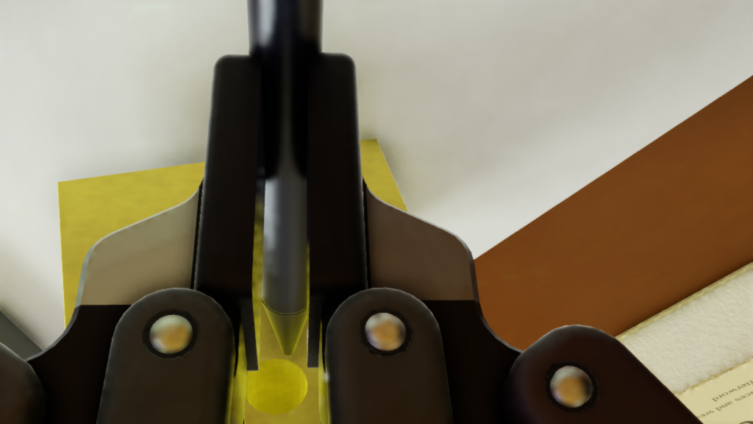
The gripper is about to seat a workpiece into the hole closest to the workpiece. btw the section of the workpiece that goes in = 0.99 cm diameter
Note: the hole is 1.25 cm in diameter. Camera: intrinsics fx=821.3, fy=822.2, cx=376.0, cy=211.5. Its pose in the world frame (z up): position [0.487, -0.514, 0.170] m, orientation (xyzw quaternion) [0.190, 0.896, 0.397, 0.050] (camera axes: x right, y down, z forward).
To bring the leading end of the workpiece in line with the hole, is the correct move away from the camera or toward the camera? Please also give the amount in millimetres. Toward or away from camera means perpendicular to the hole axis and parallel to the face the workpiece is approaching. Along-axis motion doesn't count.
Toward, 6.2 mm
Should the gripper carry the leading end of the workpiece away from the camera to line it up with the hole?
No
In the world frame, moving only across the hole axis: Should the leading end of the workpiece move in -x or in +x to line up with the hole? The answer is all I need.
+x
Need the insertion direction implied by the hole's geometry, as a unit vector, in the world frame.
[0.46, 0.89, 0.00]
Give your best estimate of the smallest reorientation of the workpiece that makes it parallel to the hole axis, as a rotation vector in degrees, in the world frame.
[0, 0, -1]
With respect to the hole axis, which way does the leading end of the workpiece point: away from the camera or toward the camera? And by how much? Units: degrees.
Away, 0.6 deg
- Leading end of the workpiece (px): (288, 350)
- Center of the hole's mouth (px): (275, 385)
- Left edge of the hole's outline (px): (243, 386)
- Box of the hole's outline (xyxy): [243, 359, 307, 414]
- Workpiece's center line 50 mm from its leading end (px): (286, 173)
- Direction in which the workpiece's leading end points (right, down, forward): [-0.07, 0.68, 0.73]
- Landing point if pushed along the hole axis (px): (288, 359)
